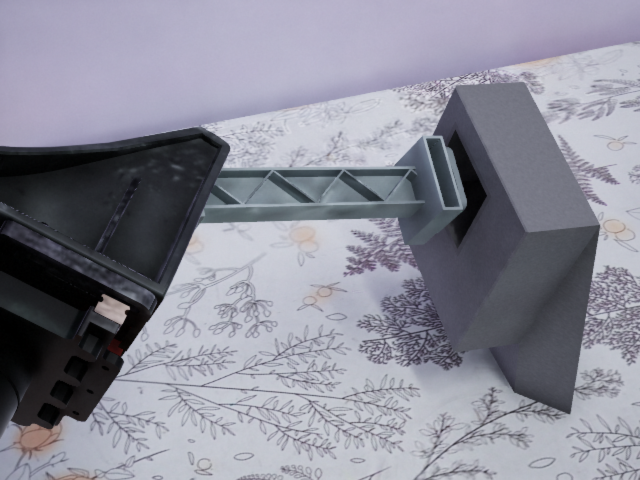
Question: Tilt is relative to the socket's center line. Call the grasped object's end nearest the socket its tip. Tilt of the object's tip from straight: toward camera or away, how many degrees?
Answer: Away, 5°

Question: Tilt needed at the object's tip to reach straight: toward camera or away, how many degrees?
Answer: Toward, 5°

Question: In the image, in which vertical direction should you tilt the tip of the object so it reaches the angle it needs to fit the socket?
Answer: Up

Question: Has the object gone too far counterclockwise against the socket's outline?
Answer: No
